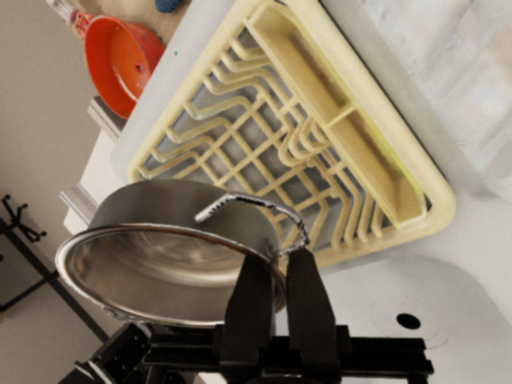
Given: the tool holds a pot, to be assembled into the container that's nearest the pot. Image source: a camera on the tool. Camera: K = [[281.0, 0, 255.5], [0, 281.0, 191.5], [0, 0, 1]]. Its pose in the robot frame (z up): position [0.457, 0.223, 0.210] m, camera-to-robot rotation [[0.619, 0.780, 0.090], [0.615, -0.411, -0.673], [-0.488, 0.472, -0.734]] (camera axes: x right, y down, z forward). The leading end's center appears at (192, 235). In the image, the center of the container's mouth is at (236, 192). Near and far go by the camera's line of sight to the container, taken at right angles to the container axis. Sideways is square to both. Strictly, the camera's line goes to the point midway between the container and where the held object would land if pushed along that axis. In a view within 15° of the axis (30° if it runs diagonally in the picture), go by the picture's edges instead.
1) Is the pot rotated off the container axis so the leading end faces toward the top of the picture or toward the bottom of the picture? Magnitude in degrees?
28.9 degrees up

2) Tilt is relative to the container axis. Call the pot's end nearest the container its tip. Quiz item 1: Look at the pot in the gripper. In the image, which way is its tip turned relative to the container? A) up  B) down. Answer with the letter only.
A

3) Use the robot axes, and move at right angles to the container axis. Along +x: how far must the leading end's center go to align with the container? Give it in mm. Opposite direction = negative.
-2.3

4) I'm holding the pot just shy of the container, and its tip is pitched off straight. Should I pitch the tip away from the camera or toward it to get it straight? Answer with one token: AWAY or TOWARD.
TOWARD

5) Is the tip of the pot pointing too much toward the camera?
No

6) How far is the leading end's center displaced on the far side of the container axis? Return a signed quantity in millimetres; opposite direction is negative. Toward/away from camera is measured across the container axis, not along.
8.5

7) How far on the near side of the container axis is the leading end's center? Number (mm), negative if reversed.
-8.5

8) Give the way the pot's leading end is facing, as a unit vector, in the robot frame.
[-0.47, -0.13, -0.87]

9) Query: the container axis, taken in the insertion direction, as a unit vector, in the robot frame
[0.00, 0.00, -1.00]

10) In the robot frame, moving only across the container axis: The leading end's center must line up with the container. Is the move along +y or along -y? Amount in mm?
8.4 mm +y

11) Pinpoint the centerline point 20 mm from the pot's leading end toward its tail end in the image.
(183, 270)

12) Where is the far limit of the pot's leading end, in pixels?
(161, 266)

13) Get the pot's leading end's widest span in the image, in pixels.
172

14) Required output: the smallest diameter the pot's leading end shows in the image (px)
94

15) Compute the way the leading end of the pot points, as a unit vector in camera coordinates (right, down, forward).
[0.05, -0.73, 0.68]

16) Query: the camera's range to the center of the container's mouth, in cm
17.0 cm

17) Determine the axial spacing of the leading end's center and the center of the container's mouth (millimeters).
36.9

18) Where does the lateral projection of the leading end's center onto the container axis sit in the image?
(196, 227)

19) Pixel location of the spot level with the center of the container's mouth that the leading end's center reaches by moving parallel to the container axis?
(231, 200)

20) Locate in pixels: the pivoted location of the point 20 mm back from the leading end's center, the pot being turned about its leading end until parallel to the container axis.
(164, 260)
